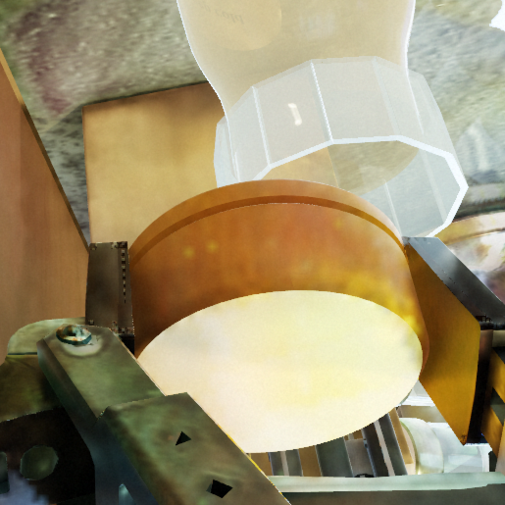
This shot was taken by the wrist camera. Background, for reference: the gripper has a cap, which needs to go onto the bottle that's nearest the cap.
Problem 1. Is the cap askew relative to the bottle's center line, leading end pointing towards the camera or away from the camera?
away

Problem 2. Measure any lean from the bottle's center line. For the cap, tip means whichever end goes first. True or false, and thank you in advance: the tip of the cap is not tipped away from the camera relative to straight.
False

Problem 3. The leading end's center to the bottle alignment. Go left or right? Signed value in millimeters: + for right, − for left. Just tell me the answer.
18.4

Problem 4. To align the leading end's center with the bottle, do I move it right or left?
right
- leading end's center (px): (259, 276)
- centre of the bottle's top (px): (343, 214)
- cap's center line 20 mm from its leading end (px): (274, 362)
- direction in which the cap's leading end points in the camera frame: [-0.02, -0.70, 0.72]
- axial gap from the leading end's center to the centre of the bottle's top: 12.4 mm
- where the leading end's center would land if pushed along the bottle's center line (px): (249, 223)
